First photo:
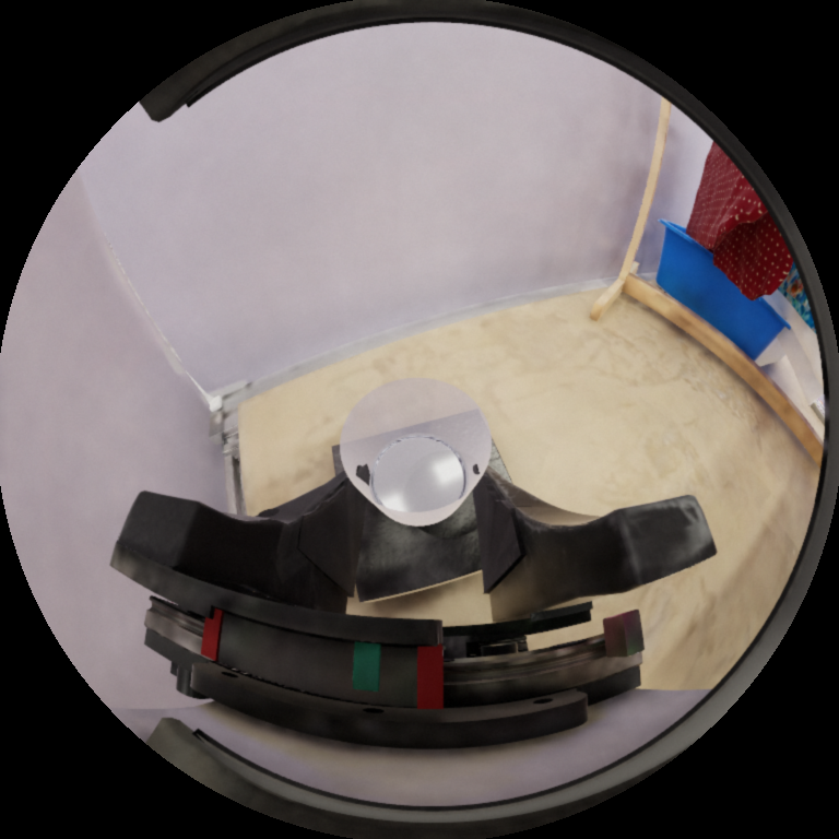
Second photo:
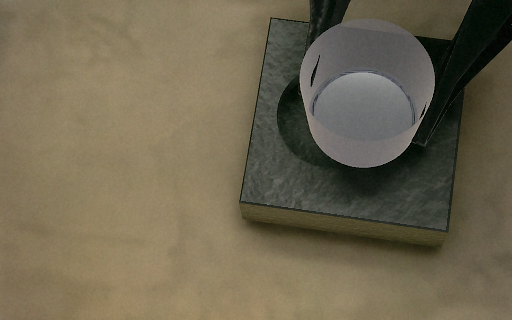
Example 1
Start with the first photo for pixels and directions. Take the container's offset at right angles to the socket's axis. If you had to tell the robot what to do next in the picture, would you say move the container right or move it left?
I'd say move it right.

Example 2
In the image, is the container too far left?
Yes

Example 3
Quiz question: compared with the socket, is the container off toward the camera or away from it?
Away from it

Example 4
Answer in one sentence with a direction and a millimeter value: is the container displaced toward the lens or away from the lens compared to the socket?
It is displaced 1 mm away from the lens.

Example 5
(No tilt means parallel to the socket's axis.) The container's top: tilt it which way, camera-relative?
Away from the camera.
